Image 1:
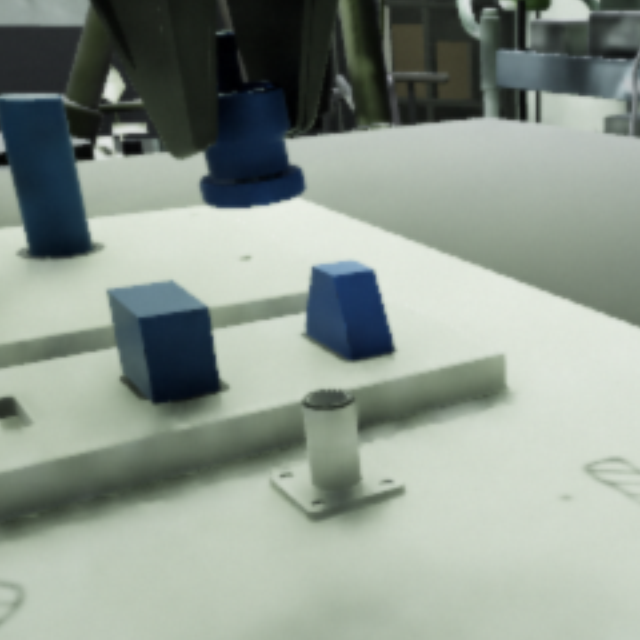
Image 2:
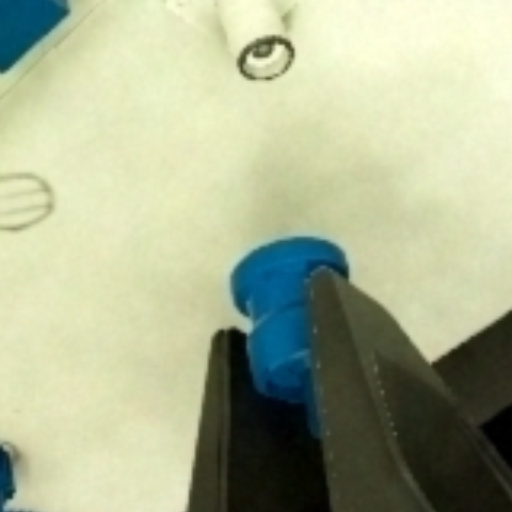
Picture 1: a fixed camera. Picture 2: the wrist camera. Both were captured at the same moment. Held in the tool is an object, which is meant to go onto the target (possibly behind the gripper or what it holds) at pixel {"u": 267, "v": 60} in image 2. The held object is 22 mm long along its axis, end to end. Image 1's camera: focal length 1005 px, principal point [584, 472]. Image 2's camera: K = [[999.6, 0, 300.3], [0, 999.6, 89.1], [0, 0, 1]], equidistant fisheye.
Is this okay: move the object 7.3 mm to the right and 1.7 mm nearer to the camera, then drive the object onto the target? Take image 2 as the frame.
Not yet. Swing the object's back end 5° to the right, pivoting on its leading end. Then make that move, and push it straight on.
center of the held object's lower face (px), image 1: [255, 196]
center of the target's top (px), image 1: [328, 397]
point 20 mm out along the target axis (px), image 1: [315, 276]
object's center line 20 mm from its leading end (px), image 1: [223, 49]
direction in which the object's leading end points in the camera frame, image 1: [0.06, 0.88, 0.48]
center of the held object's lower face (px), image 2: [287, 269]
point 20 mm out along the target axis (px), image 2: [309, 164]
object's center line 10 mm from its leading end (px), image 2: [304, 340]
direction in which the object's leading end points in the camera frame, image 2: [-0.21, -0.73, 0.65]
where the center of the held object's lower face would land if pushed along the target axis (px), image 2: [222, 86]
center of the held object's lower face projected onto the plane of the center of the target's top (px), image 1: [281, 404]
